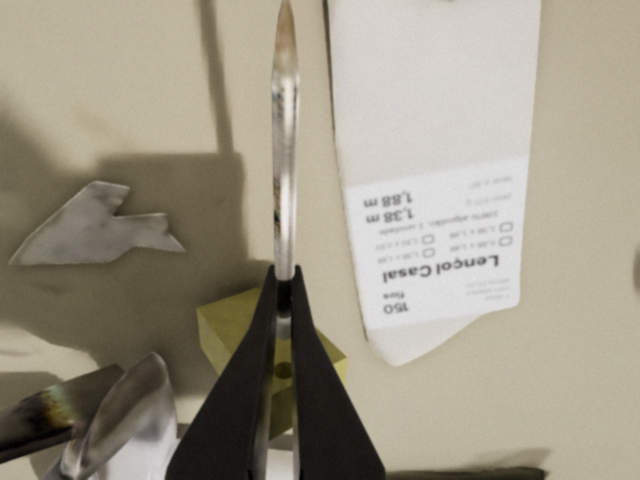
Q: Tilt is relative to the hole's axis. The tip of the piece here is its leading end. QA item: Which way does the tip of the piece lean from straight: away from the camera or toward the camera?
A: The tip leans 13.3° away from the camera.
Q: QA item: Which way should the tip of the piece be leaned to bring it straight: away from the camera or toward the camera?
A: The tip should be leaned 13.3° toward the camera.
